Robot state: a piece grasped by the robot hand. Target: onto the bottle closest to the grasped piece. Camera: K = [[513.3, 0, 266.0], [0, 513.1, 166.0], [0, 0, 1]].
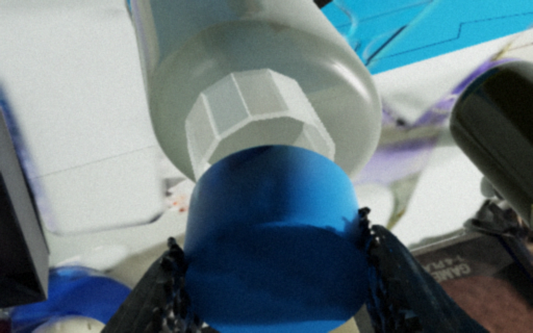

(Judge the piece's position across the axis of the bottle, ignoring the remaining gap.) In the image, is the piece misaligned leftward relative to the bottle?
Yes
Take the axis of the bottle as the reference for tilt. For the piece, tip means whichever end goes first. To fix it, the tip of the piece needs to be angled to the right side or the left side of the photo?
It needs to be angled to the left side.
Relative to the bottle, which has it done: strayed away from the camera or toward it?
away
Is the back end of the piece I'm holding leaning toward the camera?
Yes.
